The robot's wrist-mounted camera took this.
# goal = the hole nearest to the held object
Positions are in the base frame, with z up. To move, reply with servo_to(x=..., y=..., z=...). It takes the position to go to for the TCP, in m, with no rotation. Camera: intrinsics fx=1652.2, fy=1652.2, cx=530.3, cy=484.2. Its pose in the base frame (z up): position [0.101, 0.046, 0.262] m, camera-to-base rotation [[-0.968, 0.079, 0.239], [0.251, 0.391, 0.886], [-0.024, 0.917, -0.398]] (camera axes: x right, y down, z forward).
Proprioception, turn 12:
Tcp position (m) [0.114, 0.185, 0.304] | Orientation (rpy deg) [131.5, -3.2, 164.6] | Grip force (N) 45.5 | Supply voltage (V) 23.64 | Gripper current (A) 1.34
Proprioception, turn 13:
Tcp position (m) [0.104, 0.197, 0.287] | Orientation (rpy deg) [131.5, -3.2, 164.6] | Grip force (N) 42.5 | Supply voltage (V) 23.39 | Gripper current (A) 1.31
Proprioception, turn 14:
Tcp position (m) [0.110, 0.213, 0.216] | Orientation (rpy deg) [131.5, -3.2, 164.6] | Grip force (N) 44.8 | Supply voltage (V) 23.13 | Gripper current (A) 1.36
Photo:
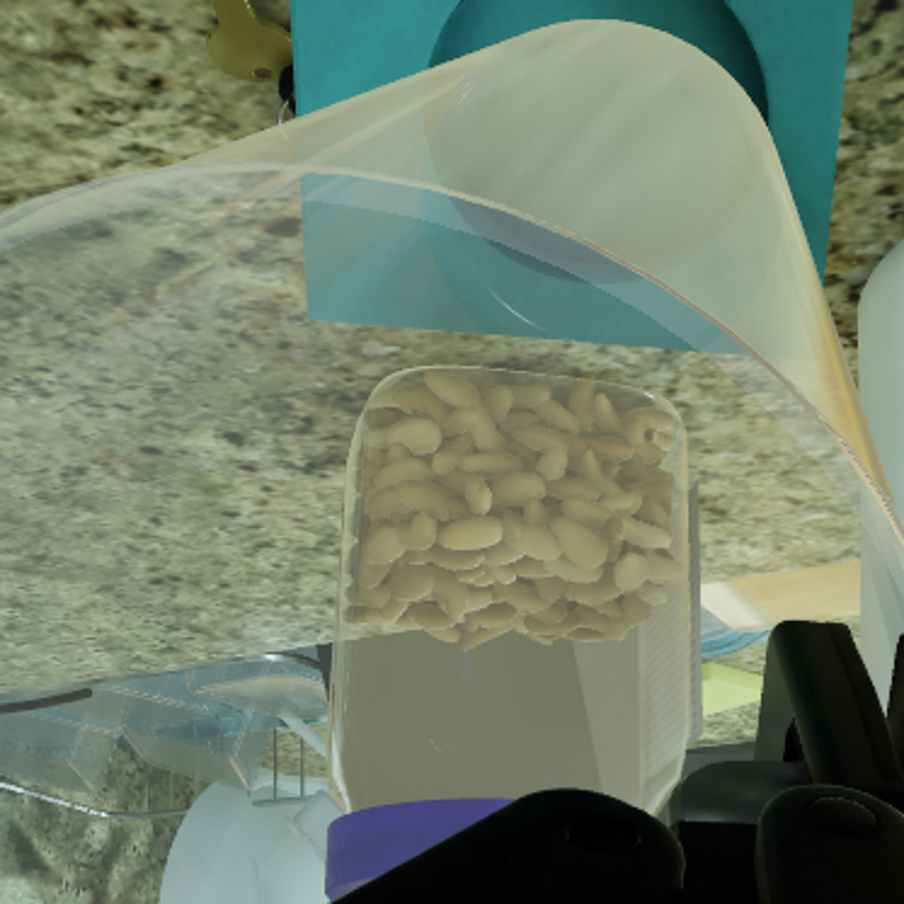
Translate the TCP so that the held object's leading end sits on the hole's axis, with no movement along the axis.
servo_to(x=0.115, y=0.207, z=0.211)
